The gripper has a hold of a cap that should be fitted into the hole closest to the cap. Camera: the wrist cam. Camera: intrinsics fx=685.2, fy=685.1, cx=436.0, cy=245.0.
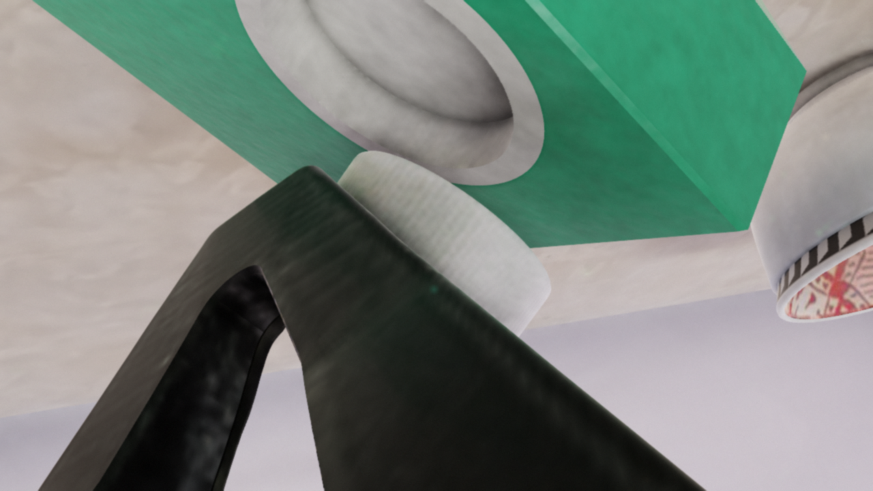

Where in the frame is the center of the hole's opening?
[384, 79]

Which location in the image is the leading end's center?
[451, 227]

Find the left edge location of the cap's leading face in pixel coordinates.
[356, 156]

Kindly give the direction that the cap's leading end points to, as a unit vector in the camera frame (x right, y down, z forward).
[0.57, -0.79, 0.23]

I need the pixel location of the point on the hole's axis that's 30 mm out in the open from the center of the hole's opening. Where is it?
[216, 337]

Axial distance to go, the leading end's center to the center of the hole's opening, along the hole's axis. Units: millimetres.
6.4 mm

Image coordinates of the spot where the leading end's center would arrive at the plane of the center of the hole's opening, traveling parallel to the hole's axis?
[476, 182]

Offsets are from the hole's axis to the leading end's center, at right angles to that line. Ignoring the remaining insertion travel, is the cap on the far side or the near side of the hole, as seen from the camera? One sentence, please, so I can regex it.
It is on the far side.

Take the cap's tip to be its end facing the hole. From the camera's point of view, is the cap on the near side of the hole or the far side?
The far side.

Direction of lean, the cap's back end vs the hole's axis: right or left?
Left

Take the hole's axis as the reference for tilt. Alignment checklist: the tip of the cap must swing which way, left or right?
left

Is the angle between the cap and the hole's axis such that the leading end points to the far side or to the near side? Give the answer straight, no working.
Near side

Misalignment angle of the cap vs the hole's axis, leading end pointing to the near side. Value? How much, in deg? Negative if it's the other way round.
7
